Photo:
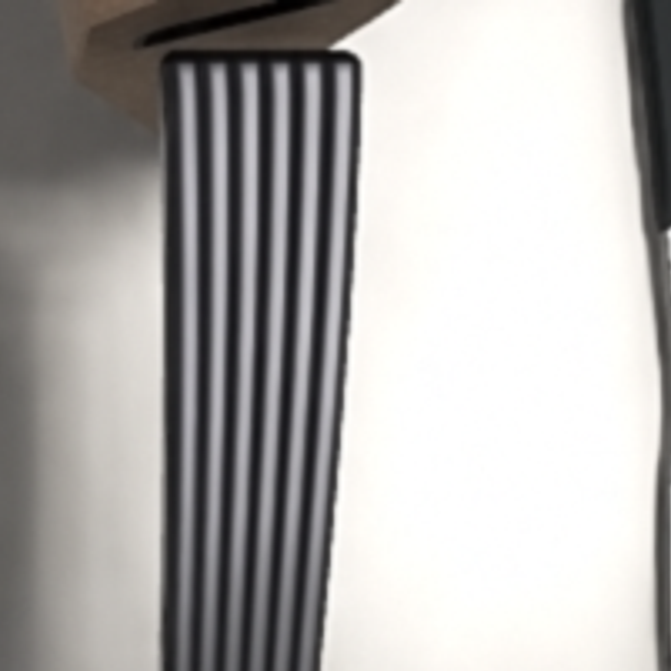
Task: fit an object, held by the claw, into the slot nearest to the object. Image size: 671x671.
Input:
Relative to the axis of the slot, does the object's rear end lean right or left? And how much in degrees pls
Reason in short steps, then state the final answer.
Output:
Leading end at (261,49)
30 mm back along its center line: (243,461)
If it were straight, that would be at (328,451)
The difference has a component of 85.4 px left
At about 12.96 px/mm, that's 85.4 / 12.96 = 6.6 mm
Its rear end leans asin(6.6 / 30) = 13° that way, so its leading end points right
Answer: Left, 13°
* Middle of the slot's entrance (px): (253,13)
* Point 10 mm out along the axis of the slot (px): (277,152)
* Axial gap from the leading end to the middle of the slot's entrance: 2.6 mm
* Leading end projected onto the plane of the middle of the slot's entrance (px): (254,12)
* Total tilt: 13°
